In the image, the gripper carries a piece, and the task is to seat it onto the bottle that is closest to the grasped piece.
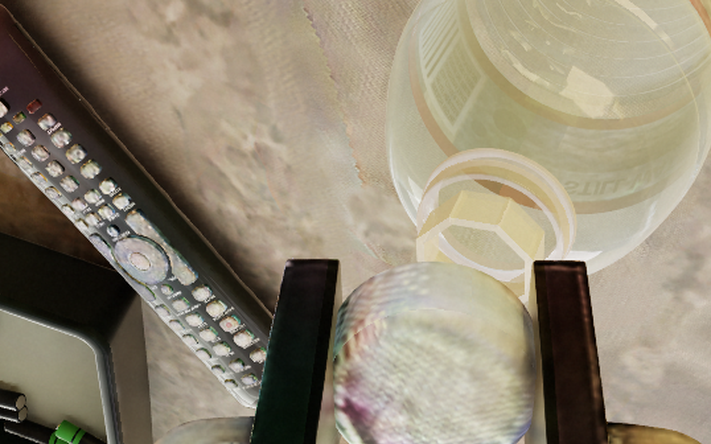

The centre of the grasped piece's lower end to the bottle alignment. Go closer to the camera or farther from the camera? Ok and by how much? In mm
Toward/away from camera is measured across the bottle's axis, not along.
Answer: 21 mm farther
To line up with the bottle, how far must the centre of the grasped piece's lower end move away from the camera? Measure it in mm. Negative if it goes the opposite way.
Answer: 21
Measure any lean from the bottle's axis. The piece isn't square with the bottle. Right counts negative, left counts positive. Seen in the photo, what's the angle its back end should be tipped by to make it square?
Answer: 14°
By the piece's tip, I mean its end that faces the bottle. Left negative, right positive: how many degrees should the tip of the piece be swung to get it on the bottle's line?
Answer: 14°
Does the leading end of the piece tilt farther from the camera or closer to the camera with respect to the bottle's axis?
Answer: Farther
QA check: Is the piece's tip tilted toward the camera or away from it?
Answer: The tip is tilted 14° away from the camera.
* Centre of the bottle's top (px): (473, 269)
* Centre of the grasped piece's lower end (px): (432, 348)
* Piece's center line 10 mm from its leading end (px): (431, 397)
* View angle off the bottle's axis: 43°
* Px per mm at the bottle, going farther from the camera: 4.4
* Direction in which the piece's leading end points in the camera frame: [0.04, -0.57, 0.82]
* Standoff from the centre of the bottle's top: 39 mm
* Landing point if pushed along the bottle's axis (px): (511, 177)
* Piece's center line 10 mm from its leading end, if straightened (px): (407, 403)
